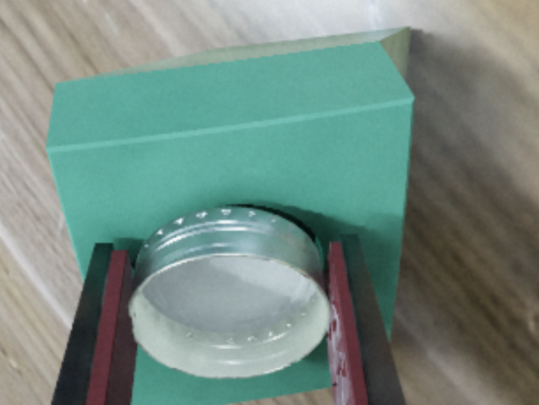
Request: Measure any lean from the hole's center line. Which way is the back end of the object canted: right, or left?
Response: It's canted left.

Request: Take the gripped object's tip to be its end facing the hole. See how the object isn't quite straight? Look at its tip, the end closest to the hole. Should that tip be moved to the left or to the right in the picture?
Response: Left

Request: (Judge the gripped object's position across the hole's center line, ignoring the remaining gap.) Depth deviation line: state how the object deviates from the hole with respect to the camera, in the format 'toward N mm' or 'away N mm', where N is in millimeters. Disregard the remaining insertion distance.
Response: toward 4.0 mm
